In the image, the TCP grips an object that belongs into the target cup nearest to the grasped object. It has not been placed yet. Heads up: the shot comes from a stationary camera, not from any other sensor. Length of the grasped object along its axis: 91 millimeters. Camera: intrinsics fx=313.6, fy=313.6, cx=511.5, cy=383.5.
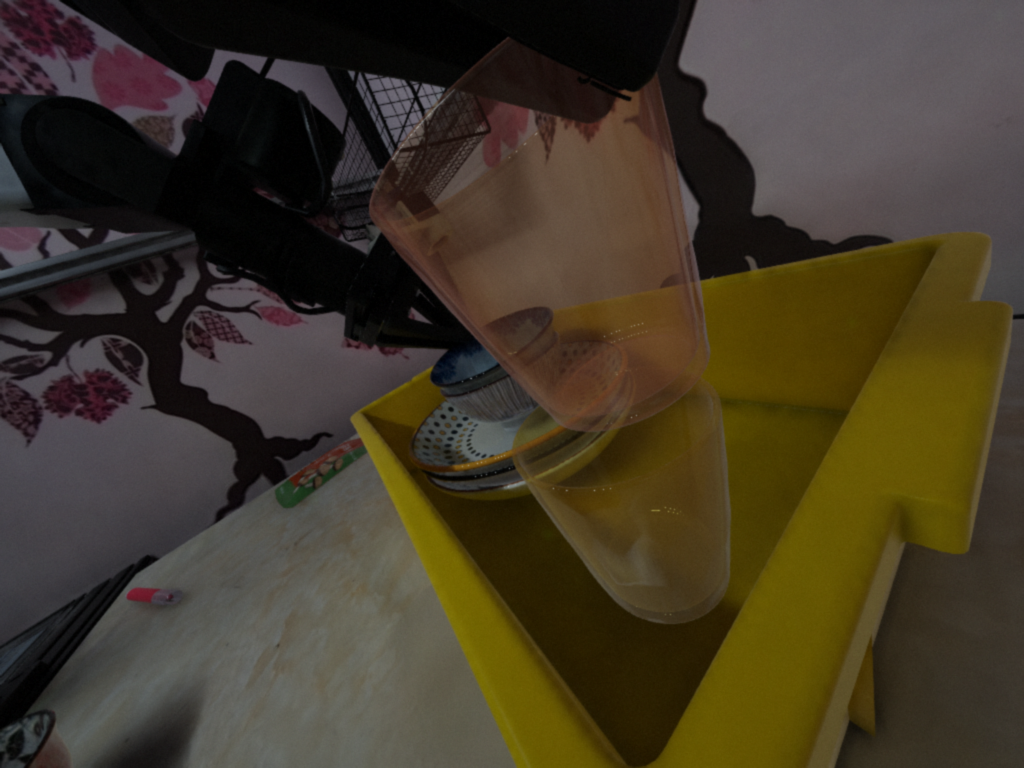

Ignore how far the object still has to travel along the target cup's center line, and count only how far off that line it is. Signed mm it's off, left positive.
-12.2 mm
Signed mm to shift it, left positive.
12.2 mm
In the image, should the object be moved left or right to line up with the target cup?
Left
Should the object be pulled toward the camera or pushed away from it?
pushed
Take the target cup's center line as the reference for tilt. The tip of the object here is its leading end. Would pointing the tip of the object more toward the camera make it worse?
No
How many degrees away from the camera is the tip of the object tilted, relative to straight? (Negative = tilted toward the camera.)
4.4°
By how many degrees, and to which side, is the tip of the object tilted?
7.8° to the right
